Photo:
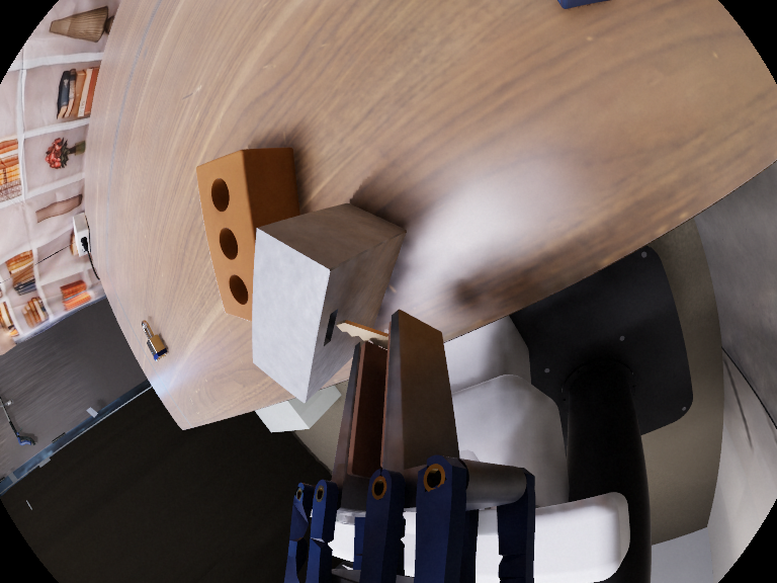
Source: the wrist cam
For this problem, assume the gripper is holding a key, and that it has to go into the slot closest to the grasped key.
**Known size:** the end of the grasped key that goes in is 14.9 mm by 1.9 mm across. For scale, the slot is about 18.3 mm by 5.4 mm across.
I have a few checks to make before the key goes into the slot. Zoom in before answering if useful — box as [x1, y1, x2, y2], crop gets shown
[310, 270, 420, 380]
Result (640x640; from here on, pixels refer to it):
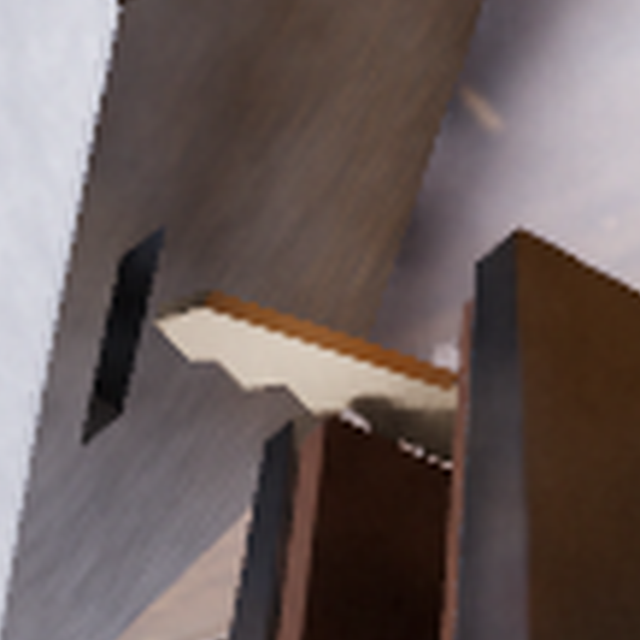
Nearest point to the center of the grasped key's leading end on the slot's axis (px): (136, 350)
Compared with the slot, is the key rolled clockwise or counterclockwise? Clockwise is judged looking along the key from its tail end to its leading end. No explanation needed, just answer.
Counterclockwise
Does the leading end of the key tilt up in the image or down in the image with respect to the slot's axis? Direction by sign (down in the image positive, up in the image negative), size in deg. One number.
13
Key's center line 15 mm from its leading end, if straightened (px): (336, 423)
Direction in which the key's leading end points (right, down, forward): [-0.94, -0.33, -0.09]
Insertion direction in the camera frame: [-0.85, -0.47, 0.26]
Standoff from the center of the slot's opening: 1.3 mm
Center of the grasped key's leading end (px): (158, 311)
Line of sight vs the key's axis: 88°
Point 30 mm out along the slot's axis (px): (485, 569)
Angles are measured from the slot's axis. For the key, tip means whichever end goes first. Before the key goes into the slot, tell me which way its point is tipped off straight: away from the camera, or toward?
Toward
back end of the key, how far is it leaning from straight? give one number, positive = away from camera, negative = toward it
+18°
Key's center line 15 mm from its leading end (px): (360, 382)
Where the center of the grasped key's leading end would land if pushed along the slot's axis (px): (143, 301)
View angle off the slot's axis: 69°
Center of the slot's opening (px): (121, 340)
